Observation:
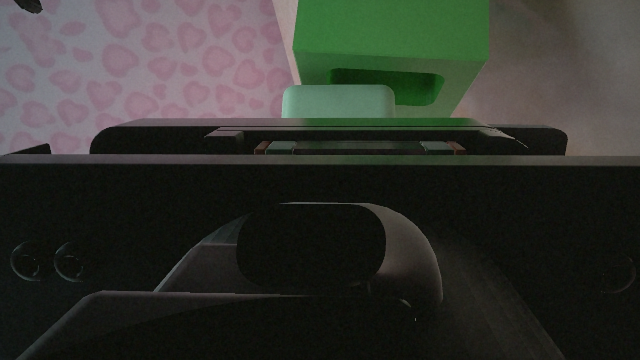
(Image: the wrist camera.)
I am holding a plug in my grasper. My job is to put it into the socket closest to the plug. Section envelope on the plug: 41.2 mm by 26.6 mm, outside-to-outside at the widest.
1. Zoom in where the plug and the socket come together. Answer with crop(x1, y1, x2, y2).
crop(180, 0, 530, 350)
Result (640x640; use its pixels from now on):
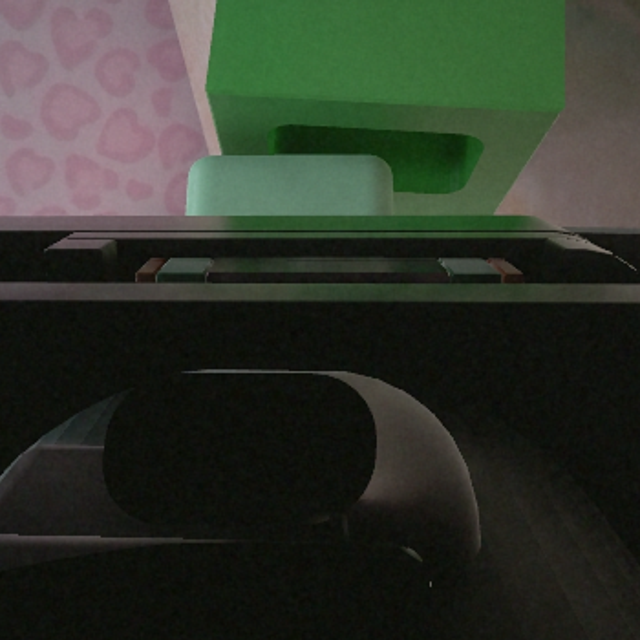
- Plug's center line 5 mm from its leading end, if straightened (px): (287, 205)
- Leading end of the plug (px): (289, 183)
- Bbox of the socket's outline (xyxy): [265, 122, 490, 195]
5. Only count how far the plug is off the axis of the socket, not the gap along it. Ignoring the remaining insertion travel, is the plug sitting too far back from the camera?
Yes.
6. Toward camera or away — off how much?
5 mm away from the camera.
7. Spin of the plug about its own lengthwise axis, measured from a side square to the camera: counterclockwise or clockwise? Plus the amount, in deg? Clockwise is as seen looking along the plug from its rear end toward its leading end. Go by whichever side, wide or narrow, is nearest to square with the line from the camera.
1° counterclockwise
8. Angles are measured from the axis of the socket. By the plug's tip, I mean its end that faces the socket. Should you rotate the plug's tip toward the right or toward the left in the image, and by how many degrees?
Toward the right, 5°
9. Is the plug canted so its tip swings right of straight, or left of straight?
Left
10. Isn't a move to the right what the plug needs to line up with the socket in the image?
Yes
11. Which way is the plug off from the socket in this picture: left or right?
left
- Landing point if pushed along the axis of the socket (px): (291, 167)
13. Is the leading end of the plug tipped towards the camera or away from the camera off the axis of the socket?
Away
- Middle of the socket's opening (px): (370, 162)
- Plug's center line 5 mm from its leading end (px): (289, 204)
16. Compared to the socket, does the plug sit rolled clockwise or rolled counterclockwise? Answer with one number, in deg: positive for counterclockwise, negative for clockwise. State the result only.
-1
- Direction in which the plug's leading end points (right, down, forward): [0.03, -0.94, 0.33]
